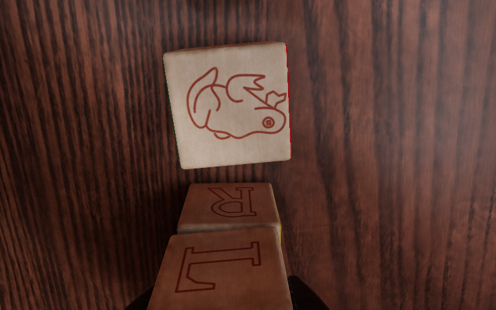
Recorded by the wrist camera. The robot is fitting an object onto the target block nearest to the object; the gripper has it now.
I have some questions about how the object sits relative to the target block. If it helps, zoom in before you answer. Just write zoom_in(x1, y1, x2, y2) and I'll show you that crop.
zoom_in(150, 120, 340, 310)
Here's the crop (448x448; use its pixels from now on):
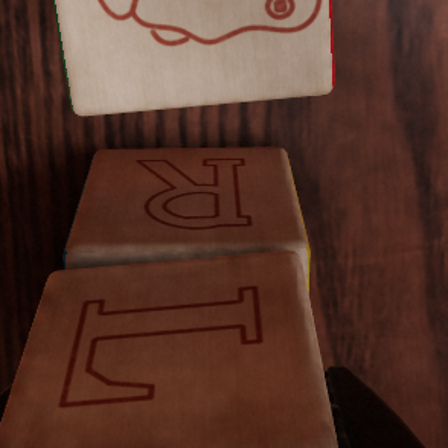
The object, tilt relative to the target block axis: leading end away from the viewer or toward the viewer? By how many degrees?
toward, 1.6°
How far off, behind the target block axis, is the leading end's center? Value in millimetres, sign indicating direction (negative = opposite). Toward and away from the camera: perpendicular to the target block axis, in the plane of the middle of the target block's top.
0
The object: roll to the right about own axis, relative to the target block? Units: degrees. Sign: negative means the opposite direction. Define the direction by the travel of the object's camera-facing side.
-4.9
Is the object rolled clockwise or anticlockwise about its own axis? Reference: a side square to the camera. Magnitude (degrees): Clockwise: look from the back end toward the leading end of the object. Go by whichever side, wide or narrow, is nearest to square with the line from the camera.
anticlockwise, 7.8°
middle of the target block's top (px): (188, 353)
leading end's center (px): (186, 356)
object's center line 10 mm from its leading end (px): (184, 418)
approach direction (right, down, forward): [-0.03, -0.34, 0.94]
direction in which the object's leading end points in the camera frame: [-0.03, -0.36, 0.93]
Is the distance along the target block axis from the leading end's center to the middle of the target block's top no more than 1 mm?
yes
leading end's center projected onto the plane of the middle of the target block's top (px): (186, 354)
